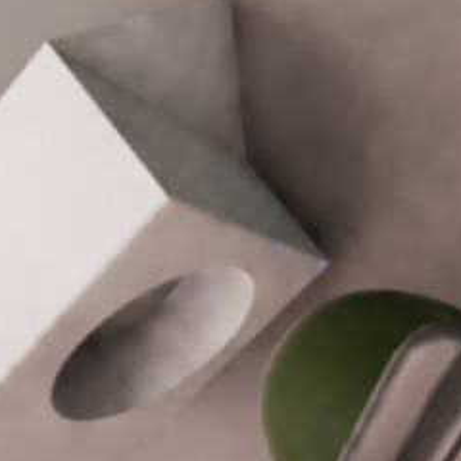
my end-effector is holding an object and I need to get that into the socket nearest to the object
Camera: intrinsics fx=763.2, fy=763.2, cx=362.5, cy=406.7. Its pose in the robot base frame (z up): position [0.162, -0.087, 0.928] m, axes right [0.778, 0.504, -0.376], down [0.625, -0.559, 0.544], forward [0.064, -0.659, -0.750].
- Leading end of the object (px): [289, 336]
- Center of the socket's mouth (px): [159, 347]
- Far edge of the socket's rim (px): [189, 376]
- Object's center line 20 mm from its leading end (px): [350, 385]
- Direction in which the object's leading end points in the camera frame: [-0.77, -0.62, 0.15]
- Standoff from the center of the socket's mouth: 23.6 mm
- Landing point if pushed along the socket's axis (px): [234, 266]
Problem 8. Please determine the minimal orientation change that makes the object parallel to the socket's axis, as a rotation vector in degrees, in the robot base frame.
[3, -10, -7]
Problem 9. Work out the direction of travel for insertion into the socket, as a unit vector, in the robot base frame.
[-0.94, 0.00, -0.33]
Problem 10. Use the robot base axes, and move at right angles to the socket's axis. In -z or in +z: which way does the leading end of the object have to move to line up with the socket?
+z
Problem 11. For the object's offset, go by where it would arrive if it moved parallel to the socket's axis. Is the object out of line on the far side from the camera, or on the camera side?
On the camera side, 13.1 mm.
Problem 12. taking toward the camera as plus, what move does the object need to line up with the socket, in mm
-13.1 mm
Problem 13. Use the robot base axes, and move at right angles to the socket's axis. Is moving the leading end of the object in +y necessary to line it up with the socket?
No
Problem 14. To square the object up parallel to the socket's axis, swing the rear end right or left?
Left
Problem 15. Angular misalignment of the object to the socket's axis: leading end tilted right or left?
Left
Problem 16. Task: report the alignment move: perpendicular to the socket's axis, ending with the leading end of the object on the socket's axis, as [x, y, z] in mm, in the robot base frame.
[-4.0, -28.9, 11.6]
